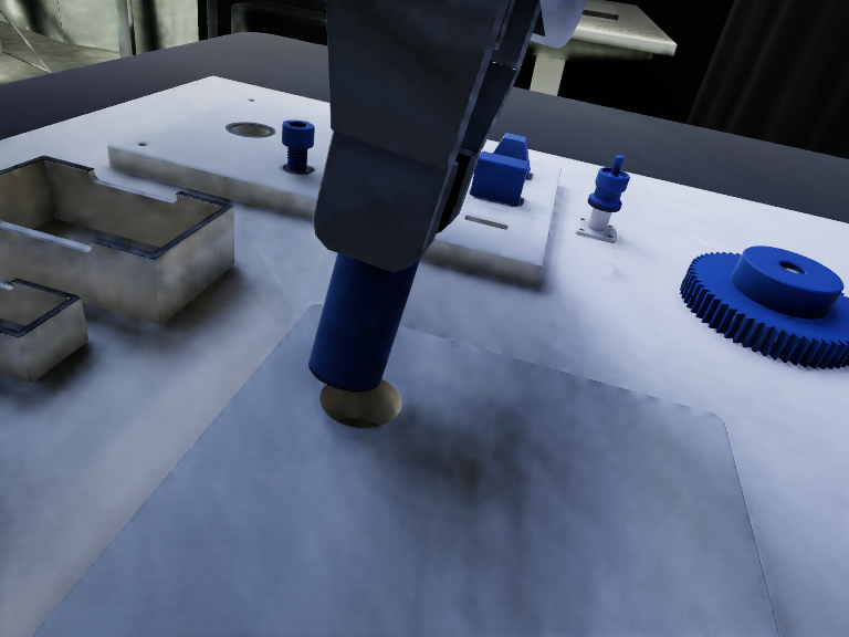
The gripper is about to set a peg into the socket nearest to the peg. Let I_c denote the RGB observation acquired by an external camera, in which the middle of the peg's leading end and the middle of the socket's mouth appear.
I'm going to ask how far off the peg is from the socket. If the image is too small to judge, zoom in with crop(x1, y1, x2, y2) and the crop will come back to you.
crop(220, 210, 440, 430)
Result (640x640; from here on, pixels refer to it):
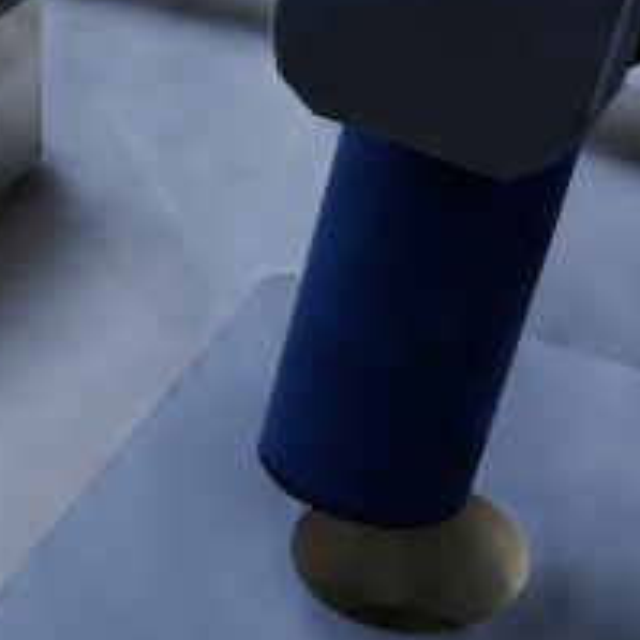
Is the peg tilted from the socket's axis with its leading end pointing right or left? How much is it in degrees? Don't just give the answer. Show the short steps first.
Leading end at (362, 473)
20 mm back along its center line: (435, 224)
If it were straight, that would be at (387, 238)
The difference has a component of 45.8 px right
At about 14.98 px/mm, that's 45.8 / 14.98 = 3.1 mm
Its upper end leans asin(3.1 / 20) = 9° that way, so its leading end points left
So: 9° left
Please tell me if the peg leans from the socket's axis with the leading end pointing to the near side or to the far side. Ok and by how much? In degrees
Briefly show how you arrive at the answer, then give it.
If it were straight, the peg would be seen about 51° from end-on
It's seen about 61° from end-on
Its upper end leans 61 - 51 = 10° to the far side, so its leading end points to the near side
So: 10° to the near side
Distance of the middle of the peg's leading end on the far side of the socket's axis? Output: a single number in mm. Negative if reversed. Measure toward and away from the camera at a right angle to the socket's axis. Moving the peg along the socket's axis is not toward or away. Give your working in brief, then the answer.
Leading end at (362, 473), socket at (411, 549)
Gap along the axis ≈ 5.5 mm
Pushed straight in, it lands at (356, 531)
Its miss has a component of 12.4 px to the far side
Scale that way ≈ 8.97 px/mm
Offset = 12.4 / 8.97 = 1.4 mm
So: 1.4
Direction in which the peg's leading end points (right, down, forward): [-0.30, 0.88, 0.37]
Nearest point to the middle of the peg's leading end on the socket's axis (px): (418, 491)
